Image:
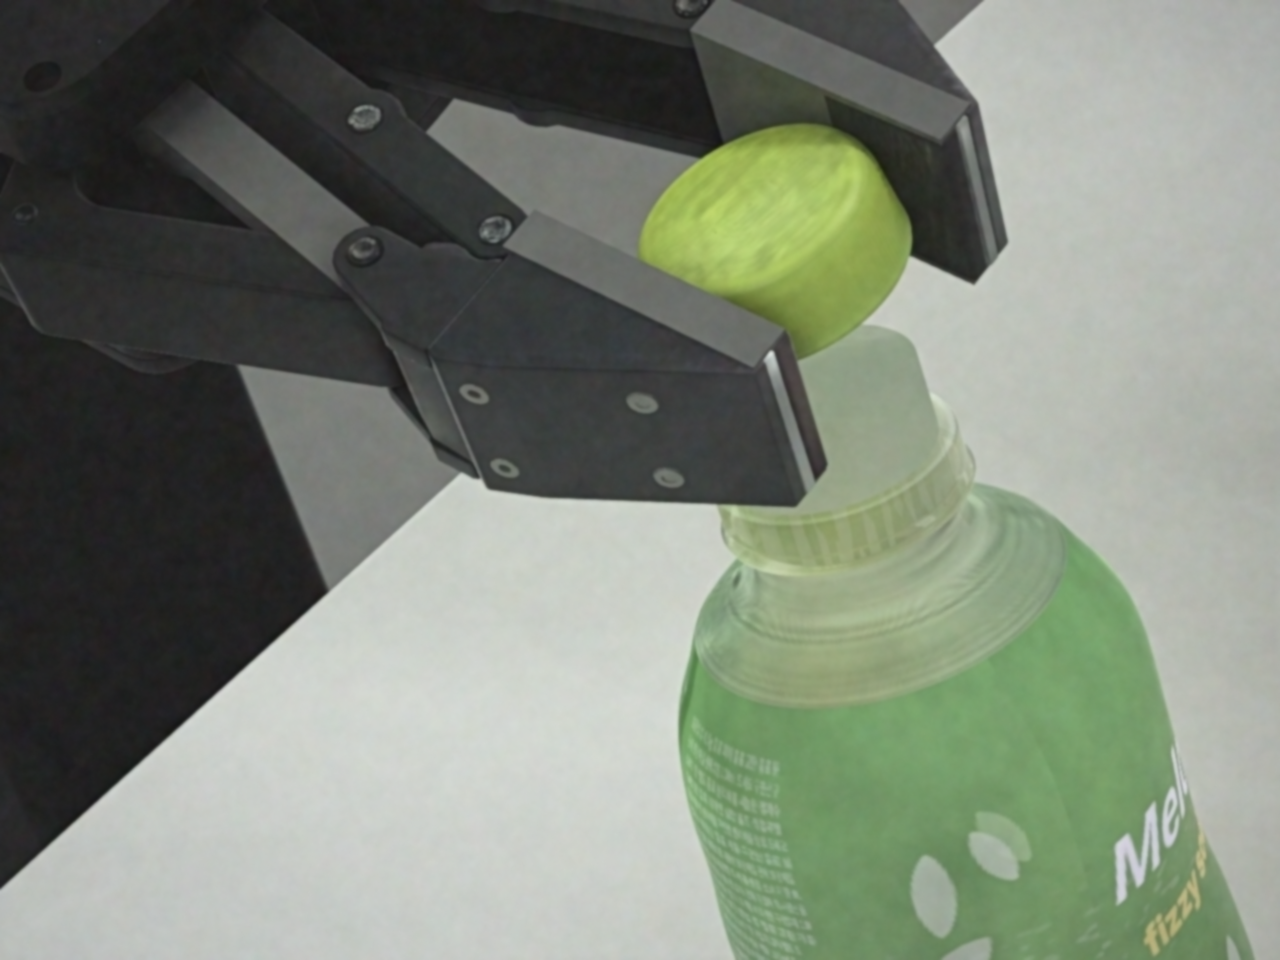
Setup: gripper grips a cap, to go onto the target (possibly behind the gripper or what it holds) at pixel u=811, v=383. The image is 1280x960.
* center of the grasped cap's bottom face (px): (790, 277)
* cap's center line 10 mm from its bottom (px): (755, 216)
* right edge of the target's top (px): (917, 349)
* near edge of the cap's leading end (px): (818, 353)
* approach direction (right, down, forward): [0.29, 0.82, 0.49]
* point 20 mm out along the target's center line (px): (764, 238)
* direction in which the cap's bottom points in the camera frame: [0.42, 0.67, 0.61]
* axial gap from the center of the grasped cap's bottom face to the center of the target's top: 13.7 mm
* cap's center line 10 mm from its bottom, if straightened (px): (766, 204)
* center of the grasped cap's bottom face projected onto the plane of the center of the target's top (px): (821, 376)
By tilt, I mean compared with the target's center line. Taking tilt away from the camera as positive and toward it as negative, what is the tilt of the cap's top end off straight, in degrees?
-9°
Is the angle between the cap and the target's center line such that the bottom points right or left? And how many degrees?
9° right
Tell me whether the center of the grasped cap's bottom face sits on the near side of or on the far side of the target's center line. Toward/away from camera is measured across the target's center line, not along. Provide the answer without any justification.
far side
